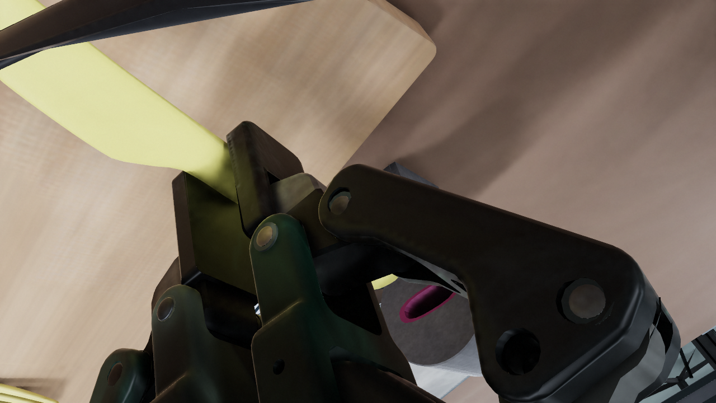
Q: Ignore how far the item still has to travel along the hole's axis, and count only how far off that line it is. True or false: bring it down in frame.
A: True
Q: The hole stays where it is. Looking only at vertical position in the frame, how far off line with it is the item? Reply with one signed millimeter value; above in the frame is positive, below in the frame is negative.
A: +1.1 mm
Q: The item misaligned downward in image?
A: No
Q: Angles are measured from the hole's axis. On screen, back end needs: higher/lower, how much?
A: Lower, 10°
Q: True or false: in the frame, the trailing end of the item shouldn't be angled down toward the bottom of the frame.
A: False
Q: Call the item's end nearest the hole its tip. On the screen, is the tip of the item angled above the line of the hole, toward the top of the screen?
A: No
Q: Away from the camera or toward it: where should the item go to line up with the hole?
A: Toward it
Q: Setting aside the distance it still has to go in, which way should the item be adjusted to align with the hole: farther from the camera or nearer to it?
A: Nearer
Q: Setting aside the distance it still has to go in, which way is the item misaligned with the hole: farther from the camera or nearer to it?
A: Farther
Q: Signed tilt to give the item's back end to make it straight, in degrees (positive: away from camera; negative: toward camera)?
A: +6°
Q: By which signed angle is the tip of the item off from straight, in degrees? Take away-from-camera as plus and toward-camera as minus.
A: +6°
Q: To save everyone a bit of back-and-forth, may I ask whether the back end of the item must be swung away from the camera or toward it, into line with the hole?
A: Away
